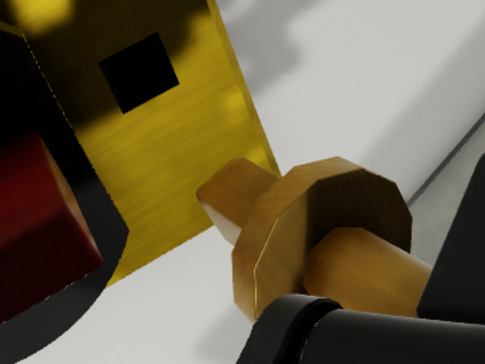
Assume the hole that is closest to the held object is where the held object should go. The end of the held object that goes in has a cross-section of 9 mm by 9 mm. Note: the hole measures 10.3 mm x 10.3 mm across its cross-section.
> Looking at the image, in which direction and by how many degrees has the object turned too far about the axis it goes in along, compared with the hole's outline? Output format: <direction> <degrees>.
counterclockwise 5
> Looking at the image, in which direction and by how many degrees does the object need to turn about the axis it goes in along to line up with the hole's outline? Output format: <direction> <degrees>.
clockwise 5
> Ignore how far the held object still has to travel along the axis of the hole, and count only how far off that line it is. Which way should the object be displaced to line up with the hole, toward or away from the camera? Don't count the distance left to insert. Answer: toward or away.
toward
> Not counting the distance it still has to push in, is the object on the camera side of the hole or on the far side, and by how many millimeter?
On the far side, 2.0 mm.
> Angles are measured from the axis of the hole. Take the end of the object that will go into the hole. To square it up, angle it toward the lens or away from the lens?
Toward the lens
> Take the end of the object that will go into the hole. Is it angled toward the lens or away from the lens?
Away from the lens
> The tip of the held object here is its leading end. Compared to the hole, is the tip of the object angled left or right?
Left.
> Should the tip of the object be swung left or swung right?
It should be swung right.
